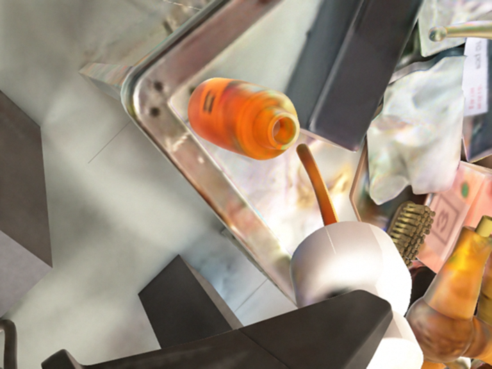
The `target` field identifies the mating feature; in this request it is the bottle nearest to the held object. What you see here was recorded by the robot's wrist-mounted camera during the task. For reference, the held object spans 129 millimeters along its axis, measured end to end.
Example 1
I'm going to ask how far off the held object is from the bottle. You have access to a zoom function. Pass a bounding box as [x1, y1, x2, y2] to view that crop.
[240, 80, 360, 200]
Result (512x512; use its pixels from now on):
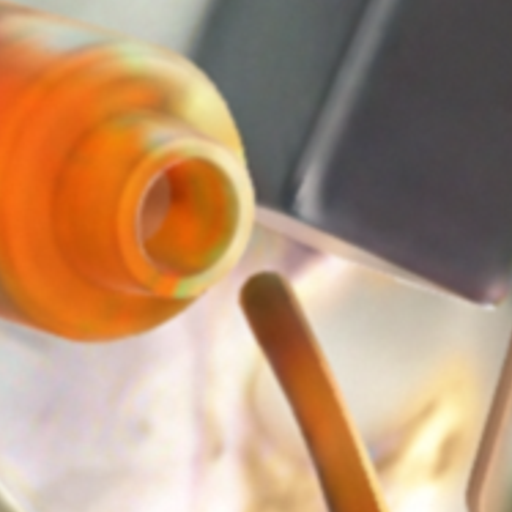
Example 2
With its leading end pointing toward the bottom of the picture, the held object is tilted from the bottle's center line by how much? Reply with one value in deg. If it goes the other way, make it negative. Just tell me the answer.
-19.8
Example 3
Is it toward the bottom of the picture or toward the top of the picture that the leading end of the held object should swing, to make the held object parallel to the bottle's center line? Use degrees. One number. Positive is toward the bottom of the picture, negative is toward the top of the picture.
19.8
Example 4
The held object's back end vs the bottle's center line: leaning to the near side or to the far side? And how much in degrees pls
near side, 16.8°
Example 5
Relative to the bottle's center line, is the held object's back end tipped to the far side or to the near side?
near side
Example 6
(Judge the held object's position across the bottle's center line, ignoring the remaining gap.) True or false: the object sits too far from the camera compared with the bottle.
True
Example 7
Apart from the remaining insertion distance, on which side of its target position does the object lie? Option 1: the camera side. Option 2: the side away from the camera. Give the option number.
2
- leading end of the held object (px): (265, 294)
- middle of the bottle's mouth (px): (188, 218)
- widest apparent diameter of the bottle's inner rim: 118 px
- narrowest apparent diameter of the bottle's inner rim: 96 px
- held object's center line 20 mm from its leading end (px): (294, 369)
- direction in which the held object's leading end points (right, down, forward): [-0.05, -0.50, 0.86]
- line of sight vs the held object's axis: 27.4°
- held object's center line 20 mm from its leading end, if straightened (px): (361, 328)
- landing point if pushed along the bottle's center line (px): (215, 276)
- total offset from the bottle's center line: 8.9 mm
